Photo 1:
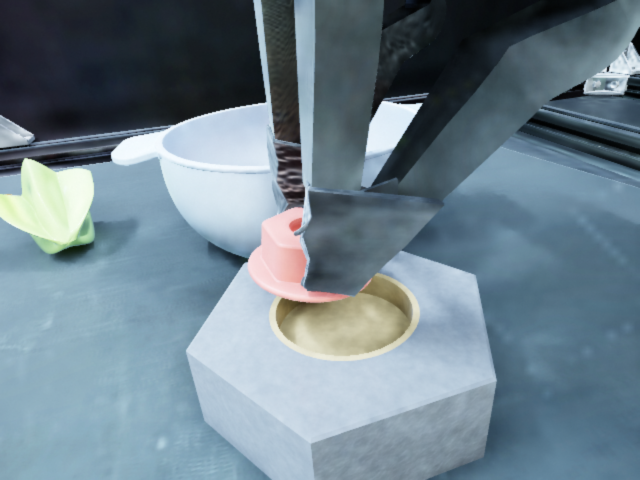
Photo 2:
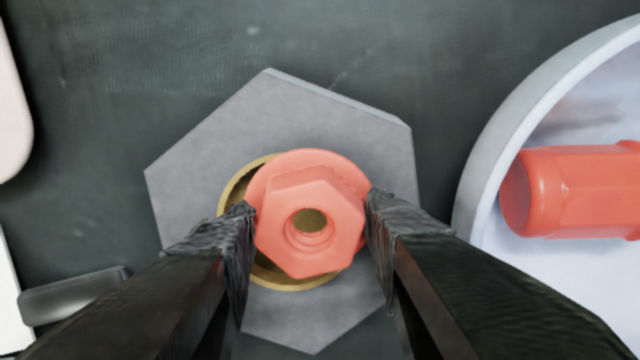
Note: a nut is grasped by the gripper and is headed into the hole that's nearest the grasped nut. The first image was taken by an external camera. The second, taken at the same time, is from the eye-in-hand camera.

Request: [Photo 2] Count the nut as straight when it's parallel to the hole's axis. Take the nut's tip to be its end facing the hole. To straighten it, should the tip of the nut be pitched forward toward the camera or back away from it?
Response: The tip should be pitched back away from the camera.
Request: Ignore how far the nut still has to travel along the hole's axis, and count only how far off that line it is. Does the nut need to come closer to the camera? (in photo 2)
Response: No.
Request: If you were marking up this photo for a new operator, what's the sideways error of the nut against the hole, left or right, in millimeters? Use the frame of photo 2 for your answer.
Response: Right, 5.2 mm
